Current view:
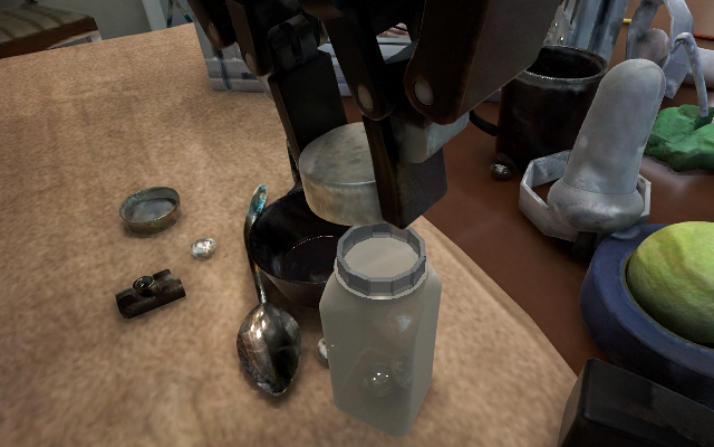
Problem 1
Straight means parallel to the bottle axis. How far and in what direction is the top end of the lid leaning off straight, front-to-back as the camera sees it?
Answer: 2° away from the camera
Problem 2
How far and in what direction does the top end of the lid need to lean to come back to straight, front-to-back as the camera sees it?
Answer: 2° toward the camera
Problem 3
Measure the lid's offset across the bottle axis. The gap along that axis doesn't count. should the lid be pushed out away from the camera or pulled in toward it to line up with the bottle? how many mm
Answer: pushed out away from the camera, 6.0 mm
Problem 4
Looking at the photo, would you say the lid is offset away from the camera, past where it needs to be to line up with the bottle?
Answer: No
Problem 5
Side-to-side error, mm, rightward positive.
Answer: -4.6 mm
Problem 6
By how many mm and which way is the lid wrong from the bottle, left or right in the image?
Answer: 4.6 mm left
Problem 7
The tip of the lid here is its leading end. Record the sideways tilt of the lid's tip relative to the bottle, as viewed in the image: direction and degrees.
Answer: Right, 5°
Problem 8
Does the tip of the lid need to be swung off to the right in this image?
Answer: No.
